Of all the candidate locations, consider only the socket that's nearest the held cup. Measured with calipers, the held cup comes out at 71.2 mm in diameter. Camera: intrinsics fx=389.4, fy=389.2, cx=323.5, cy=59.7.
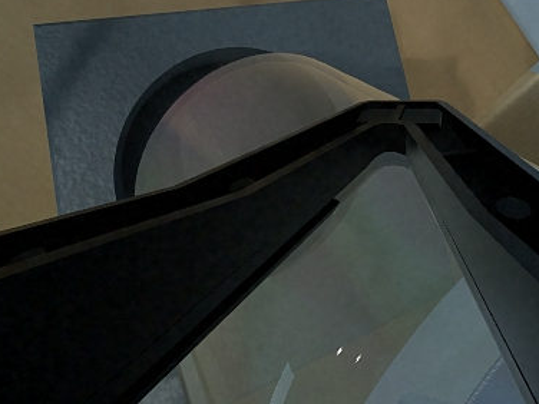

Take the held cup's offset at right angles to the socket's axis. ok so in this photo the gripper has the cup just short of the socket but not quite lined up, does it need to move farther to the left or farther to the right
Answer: farther to the left
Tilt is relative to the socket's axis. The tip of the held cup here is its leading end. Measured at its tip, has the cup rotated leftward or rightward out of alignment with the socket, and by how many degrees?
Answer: Leftward, 10°
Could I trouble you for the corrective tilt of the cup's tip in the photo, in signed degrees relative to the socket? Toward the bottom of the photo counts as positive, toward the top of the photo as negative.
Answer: +22°
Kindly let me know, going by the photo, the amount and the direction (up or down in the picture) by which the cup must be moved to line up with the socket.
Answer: Up, 3 mm
